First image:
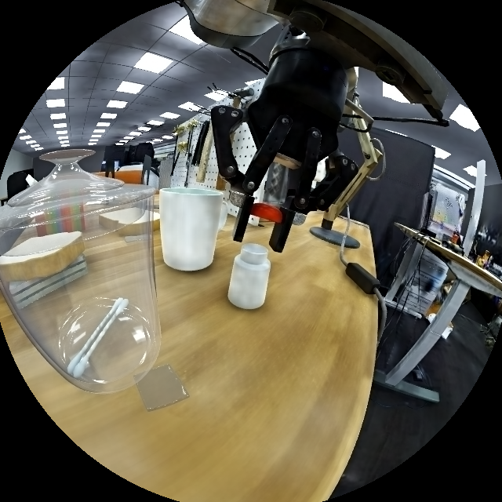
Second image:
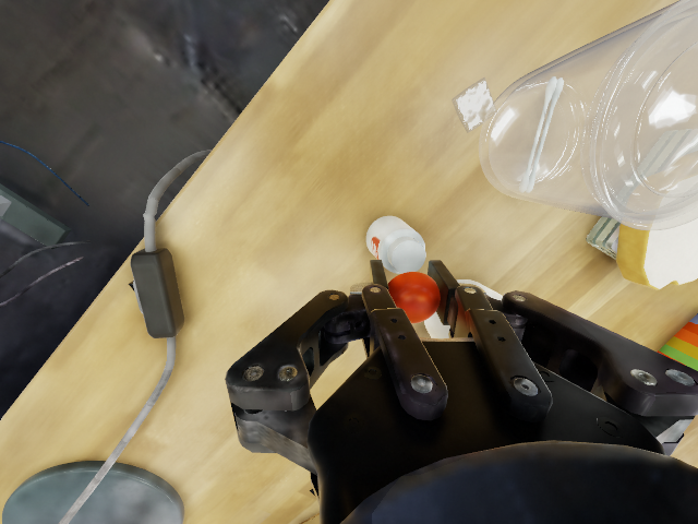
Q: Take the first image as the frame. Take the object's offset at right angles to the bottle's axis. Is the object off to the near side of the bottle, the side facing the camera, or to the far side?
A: far
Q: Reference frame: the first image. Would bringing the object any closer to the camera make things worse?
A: No
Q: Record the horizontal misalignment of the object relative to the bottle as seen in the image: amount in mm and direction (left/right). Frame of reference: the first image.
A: 2.9 mm right
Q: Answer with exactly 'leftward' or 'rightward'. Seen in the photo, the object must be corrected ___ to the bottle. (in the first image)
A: leftward
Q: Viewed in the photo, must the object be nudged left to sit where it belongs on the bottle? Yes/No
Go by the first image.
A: Yes
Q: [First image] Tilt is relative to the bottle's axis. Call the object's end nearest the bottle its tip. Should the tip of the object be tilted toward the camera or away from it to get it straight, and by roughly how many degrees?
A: Away from the camera, 10°
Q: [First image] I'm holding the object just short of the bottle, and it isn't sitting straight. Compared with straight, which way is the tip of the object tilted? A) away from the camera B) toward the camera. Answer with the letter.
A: B
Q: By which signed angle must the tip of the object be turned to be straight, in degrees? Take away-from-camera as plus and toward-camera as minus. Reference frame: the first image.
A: +10°
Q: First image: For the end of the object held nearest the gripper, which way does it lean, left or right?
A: right
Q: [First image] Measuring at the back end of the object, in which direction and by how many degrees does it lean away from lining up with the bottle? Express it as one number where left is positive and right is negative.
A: -6°
